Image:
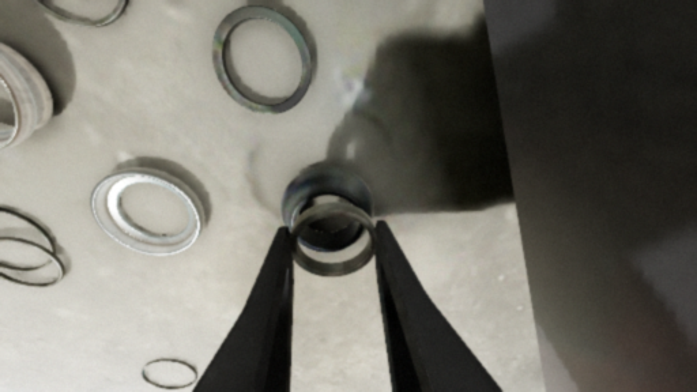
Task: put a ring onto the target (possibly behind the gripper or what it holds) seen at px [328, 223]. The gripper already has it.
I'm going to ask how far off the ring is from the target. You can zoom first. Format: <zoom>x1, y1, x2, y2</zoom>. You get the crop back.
<zoom>250, 120, 410, 280</zoom>
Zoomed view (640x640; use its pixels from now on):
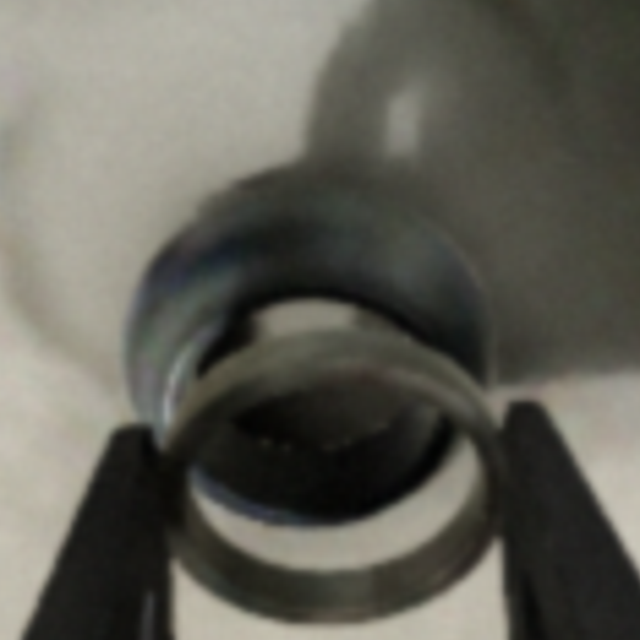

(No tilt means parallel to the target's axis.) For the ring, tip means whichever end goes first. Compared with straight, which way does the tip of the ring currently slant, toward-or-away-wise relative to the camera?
Toward the camera

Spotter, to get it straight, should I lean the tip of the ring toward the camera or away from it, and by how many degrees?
Away from the camera, 4°

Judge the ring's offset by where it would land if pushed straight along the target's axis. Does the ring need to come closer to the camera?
No.
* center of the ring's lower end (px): (334, 467)
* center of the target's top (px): (312, 414)
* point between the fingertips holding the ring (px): (332, 438)
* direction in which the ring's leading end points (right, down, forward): [-0.09, -0.52, 0.85]
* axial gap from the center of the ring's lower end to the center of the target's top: 1.55 cm
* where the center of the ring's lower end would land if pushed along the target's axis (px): (329, 387)
